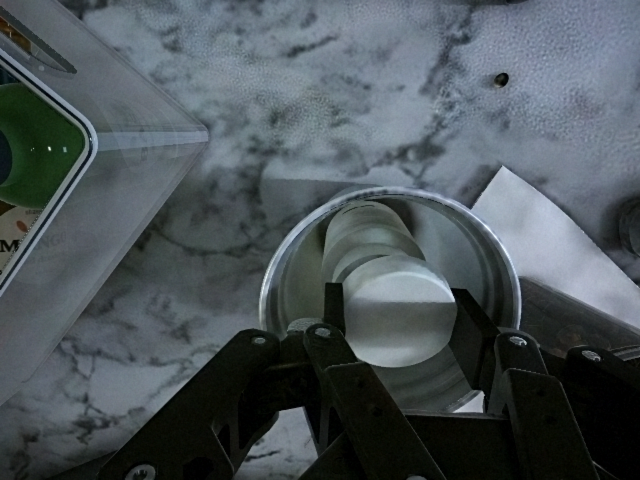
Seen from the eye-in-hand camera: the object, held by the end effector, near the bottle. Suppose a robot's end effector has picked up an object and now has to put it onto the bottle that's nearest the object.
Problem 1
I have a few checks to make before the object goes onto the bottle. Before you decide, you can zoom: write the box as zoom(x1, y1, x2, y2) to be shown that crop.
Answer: zoom(270, 150, 490, 370)
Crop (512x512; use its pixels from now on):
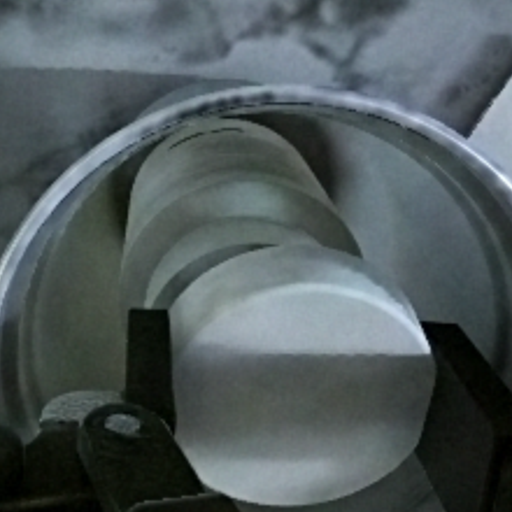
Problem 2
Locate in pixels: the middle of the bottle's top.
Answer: (252, 348)
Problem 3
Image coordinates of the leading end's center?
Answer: (285, 357)
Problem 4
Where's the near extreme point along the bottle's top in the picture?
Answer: (225, 245)
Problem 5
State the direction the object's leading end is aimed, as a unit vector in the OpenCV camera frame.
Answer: [0.01, -0.46, 0.89]
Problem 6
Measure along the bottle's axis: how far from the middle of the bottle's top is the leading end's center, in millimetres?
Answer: 6 mm
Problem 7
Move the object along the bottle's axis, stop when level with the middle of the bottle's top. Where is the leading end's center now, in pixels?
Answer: (281, 344)
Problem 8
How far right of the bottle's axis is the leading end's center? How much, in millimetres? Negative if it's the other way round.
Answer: 5
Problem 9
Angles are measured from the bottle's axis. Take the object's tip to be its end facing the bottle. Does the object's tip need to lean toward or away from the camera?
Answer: It needs to lean away from the camera.
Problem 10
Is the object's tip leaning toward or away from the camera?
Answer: It's leaning toward the camera.
